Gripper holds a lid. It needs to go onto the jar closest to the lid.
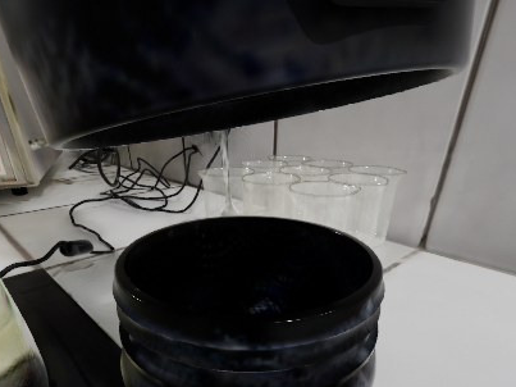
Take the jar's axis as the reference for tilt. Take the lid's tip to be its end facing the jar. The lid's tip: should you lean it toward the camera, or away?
away
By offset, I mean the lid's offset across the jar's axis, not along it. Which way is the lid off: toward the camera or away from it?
Toward the camera, 2.6 mm.
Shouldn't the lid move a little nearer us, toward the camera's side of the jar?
No
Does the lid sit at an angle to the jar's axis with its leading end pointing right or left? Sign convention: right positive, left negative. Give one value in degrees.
10
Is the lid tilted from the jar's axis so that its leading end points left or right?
right
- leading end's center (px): (250, 117)
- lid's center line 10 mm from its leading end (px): (239, 47)
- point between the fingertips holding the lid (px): (222, 90)
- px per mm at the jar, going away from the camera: 1.7
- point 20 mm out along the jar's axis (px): (248, 153)
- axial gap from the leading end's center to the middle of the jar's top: 26.1 mm
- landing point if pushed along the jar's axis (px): (249, 255)
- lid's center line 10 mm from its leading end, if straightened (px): (250, 45)
